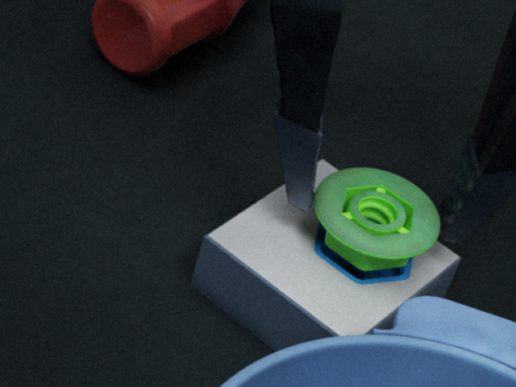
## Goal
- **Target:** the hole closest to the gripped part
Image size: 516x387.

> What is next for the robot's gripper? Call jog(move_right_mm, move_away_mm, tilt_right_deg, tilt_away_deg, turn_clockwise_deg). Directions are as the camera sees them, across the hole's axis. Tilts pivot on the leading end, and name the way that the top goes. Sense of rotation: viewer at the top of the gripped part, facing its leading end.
jog(-0.1, 0.2, 1, 0, 0)
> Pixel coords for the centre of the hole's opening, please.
[364, 246]
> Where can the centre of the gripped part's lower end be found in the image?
[367, 240]
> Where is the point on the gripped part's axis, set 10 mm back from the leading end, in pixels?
[376, 214]
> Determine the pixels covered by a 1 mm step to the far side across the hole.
2.3
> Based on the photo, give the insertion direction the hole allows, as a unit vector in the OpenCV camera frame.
[-0.23, 0.73, 0.65]
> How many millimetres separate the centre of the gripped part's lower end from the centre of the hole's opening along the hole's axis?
3 mm
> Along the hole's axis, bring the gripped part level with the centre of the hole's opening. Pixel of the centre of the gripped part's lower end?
[364, 247]
